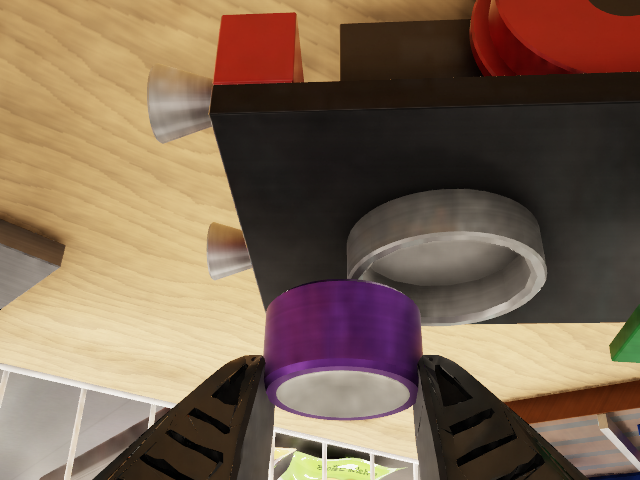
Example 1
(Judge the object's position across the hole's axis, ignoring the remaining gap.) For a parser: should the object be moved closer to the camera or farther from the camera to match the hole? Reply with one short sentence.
It should be moved closer to the camera.
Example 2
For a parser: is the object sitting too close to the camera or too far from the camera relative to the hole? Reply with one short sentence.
It is too far from the camera.
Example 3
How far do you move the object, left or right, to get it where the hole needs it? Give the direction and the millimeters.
12.1 mm right
